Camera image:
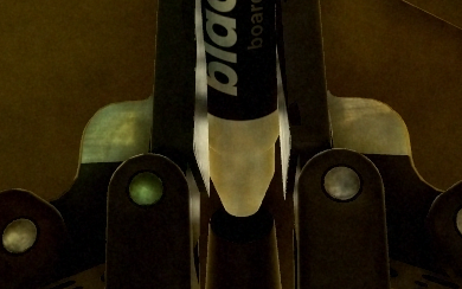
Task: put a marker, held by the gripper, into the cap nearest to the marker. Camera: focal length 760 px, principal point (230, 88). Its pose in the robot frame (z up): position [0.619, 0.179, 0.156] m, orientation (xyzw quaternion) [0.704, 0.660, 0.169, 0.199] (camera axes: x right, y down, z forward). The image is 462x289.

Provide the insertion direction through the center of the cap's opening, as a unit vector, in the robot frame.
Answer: [1.00, -0.05, 0.01]
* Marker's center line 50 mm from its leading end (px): (239, 2)
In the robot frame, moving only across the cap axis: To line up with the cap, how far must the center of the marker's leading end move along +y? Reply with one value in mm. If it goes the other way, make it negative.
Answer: -0.2
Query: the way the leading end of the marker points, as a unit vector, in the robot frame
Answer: [1.00, -0.05, -0.02]
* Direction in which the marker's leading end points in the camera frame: [0.02, 0.86, 0.52]
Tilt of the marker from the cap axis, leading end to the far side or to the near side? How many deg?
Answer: Far side, 1 deg
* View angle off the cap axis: 50 deg
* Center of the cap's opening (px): (241, 222)
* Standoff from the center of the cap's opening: 7.1 mm
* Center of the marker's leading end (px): (241, 205)
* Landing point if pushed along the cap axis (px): (242, 229)
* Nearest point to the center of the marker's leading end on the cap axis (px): (241, 198)
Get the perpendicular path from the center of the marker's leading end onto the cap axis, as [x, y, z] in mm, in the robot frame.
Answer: [0.0, -0.2, -2.4]
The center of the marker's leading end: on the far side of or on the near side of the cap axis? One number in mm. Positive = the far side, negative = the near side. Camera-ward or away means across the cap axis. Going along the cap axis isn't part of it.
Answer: -2.4
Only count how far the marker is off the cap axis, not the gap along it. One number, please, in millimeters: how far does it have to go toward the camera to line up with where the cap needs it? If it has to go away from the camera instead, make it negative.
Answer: -2.4 mm
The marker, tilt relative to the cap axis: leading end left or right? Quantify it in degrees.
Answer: 0 deg
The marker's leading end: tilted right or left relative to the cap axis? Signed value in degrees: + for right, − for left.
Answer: 0
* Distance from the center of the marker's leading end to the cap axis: 2.4 mm
